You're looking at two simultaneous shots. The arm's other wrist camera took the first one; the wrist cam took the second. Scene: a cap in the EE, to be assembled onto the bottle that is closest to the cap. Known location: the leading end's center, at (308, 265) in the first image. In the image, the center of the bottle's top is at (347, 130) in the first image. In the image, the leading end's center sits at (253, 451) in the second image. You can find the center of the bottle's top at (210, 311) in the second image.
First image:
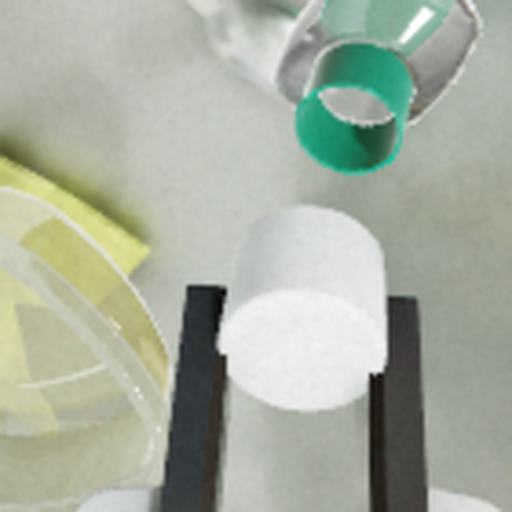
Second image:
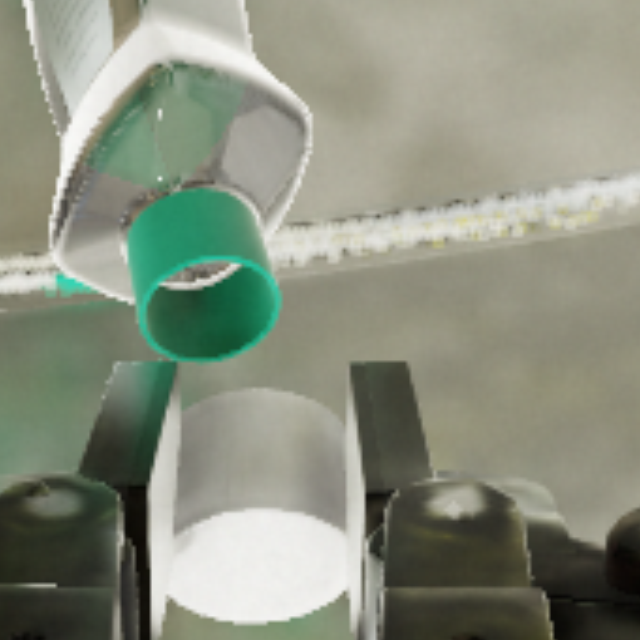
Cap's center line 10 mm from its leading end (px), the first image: (304, 312)
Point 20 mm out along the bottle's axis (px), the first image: (326, 198)
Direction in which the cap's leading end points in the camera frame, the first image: [0.09, -0.49, 0.87]
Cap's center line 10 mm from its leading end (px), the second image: (255, 515)
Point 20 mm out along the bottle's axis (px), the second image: (235, 411)
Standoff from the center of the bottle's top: 31.4 mm
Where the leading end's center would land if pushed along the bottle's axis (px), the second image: (211, 287)
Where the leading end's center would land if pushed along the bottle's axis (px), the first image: (344, 149)
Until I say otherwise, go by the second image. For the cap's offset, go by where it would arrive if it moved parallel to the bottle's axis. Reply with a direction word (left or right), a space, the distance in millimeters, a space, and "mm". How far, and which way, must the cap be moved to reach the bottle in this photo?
left 0.9 mm
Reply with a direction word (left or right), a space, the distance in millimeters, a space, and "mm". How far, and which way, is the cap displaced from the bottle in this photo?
right 0.9 mm
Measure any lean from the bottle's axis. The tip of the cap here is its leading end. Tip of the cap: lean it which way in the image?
Left
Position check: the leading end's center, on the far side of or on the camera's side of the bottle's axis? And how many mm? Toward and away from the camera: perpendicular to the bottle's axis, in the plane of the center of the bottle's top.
4.3 mm to the camera's side
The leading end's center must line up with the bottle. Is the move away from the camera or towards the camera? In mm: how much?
4.3 mm away
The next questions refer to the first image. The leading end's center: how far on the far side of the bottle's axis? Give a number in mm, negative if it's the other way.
+4.3
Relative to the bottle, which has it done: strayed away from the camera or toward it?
away
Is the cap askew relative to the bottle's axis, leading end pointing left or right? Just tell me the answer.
Left
